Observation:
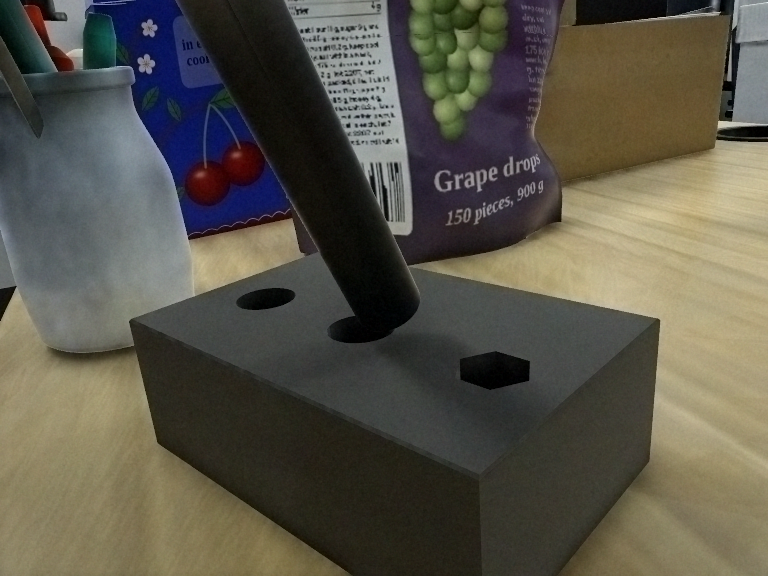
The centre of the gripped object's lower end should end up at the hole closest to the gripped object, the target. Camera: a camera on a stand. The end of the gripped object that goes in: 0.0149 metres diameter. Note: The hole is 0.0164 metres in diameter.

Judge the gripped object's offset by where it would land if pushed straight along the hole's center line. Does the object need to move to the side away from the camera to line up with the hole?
Yes

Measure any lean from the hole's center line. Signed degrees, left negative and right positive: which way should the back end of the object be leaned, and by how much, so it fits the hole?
+18°

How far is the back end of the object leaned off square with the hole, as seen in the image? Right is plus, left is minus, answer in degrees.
-18°

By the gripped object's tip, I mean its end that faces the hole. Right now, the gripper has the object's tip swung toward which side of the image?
Right

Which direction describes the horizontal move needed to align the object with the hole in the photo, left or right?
Left

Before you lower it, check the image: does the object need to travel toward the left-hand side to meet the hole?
Yes

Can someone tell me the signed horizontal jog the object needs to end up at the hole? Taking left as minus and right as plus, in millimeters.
-7 mm

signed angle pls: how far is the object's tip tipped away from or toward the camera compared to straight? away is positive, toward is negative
+20°

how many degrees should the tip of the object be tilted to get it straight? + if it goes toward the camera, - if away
+20°

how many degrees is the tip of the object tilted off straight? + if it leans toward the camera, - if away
-20°
